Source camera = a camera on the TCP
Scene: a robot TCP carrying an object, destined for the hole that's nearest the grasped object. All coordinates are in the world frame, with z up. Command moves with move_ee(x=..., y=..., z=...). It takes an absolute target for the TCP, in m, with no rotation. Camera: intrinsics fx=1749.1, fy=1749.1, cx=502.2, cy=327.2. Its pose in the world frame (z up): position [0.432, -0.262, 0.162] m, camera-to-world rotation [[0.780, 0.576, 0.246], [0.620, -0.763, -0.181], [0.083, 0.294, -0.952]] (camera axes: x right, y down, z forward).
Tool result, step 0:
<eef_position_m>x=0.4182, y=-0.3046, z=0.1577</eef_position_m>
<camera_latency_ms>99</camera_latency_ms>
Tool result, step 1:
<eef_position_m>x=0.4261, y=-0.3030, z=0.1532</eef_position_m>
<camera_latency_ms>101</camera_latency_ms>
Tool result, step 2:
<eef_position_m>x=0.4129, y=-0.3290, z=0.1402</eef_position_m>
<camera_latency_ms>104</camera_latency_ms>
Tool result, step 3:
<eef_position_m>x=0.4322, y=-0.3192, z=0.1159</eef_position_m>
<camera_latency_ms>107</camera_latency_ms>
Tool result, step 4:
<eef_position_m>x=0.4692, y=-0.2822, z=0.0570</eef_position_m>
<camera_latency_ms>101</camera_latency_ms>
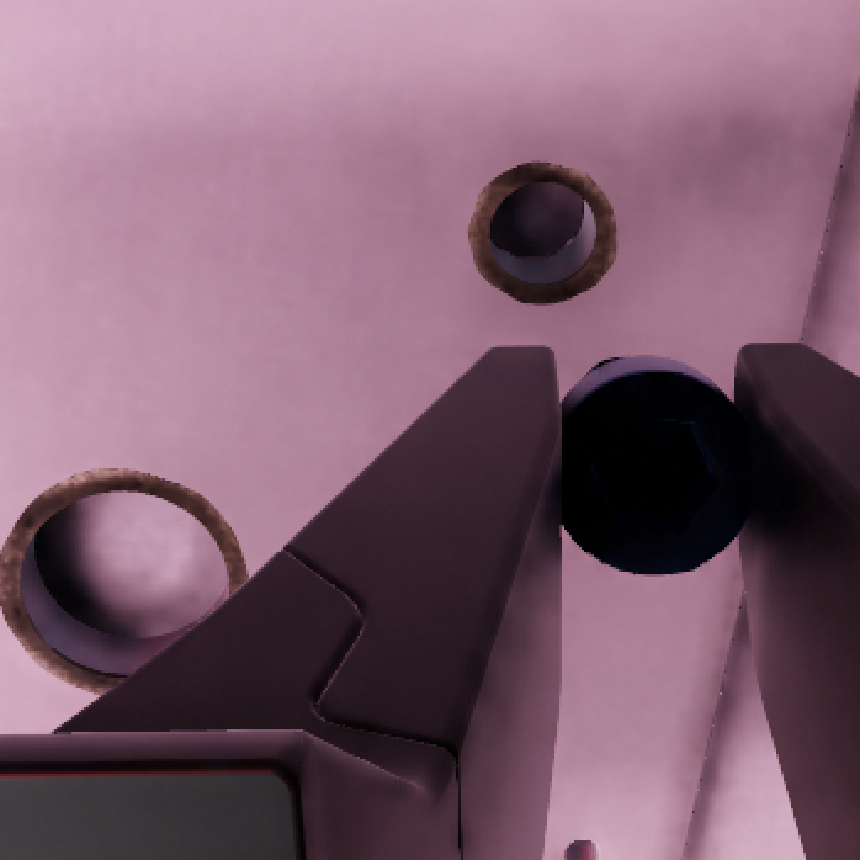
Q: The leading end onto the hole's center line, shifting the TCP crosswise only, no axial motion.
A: move_ee(x=0.4615, y=-0.2785, z=0.0570)
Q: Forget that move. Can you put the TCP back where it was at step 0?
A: move_ee(x=0.4182, y=-0.3046, z=0.1577)
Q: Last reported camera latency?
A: 101 ms
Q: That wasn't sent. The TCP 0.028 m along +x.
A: move_ee(x=0.4972, y=-0.2822, z=0.0570)
